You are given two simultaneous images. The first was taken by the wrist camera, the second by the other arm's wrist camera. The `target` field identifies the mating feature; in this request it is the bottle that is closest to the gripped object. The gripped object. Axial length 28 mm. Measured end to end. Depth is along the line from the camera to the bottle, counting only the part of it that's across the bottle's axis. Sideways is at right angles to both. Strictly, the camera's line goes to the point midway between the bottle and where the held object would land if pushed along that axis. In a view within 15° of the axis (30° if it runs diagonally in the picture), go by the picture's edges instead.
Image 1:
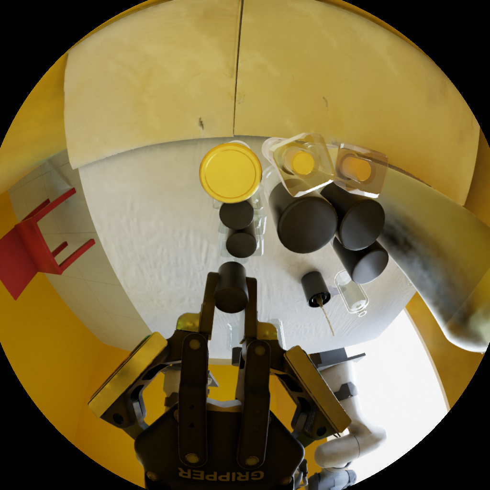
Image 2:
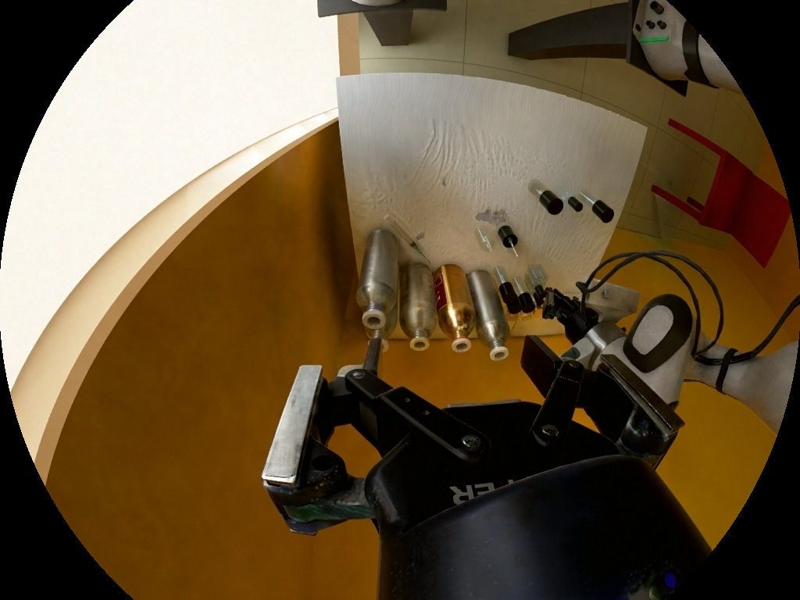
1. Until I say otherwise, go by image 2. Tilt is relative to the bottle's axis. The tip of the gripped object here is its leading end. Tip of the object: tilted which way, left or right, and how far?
8° to the right
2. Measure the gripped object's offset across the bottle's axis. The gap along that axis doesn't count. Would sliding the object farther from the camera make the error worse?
Yes
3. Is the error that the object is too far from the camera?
Yes
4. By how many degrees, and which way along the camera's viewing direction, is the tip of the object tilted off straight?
7° toward the camera
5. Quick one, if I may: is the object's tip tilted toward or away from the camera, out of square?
Toward
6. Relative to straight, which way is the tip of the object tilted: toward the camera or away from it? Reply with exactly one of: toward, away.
toward
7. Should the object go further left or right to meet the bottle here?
left
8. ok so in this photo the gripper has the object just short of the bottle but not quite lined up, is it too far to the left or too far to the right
too far to the right
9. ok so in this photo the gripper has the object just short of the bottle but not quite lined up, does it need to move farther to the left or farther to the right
farther to the left
